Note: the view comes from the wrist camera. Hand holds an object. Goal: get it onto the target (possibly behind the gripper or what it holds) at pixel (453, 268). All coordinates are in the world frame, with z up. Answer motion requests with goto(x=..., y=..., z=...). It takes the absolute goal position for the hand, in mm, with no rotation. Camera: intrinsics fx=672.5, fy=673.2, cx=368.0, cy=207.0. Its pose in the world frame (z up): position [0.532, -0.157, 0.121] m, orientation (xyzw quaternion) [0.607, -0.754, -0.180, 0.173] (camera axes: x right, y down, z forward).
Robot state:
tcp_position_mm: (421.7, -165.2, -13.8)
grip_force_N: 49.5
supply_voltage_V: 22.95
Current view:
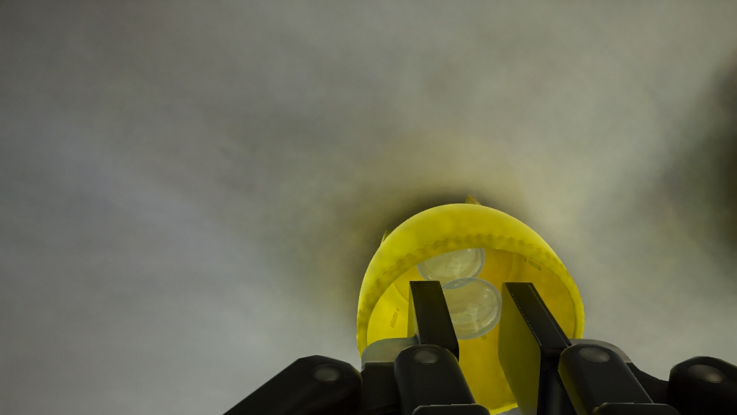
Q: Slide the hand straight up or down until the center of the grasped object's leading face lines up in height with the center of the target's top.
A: goto(x=421.7, y=-165.2, z=-32.5)
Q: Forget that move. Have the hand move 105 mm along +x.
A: goto(x=526.7, y=-165.2, z=-13.8)
